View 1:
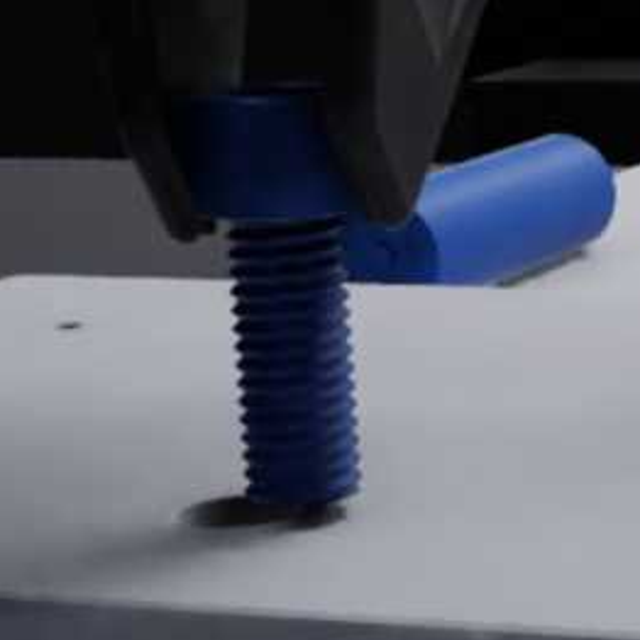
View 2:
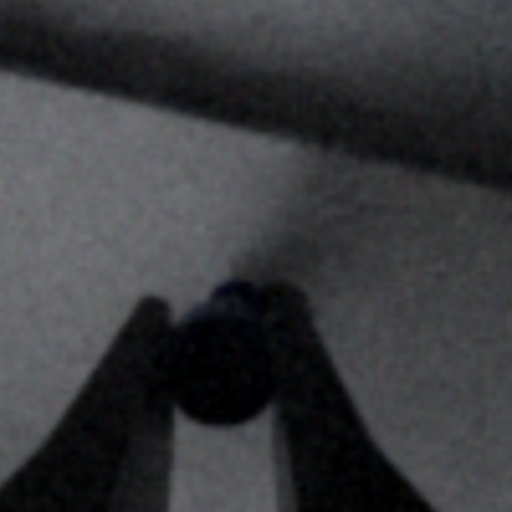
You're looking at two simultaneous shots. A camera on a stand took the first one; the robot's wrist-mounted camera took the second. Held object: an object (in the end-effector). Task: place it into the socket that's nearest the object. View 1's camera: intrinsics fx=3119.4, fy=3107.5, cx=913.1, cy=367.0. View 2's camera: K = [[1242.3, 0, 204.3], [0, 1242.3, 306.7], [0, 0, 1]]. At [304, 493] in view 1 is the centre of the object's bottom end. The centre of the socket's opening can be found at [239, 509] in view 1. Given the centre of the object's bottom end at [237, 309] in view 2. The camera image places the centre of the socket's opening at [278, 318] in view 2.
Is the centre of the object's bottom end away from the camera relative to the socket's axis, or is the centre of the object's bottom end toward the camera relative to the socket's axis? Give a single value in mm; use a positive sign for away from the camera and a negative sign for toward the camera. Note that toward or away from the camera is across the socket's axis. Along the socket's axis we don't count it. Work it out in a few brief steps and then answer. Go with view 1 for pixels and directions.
View 1: leading end at [304, 493], socket at [239, 509]
View 2: leading end at [237, 309], socket at [278, 318]
Let g be the gap along the axis, d the offset away from view 1's camera, and s the offset to the right in view 1
s ≈ 4.5 mm
In view 1 it looks 0.8 mm out along the axis: 0.97 g + 0.24 d = 0.8
In view 2 it looks -0.5 mm out along the axis: 0.23 g + 0.89 d + 0.39 s = -0.5
Solving: g = 1.6 mm, d = -2.9 mm
Answer: -2.9
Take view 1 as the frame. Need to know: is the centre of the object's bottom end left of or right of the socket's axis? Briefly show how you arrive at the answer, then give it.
Leading end at [304, 493], socket at [239, 509]
Gap along the axis ≈ 1.5 mm
Pushed straight in, it lands at [305, 514]
Its miss has a component of 65.7 px right
Scale that way ≈ 14.53 px/mm
Offset = 65.7 / 14.53 = 4.5 mm
Answer: right
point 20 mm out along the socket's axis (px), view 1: [215, 231]
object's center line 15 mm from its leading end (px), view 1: [289, 282]
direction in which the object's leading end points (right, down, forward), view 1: [0.03, 0.98, 0.20]
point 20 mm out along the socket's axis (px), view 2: [273, 359]
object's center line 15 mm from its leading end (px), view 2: [229, 339]
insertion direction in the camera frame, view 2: [0.09, -0.22, 0.97]
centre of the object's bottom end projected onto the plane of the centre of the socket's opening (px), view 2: [238, 306]
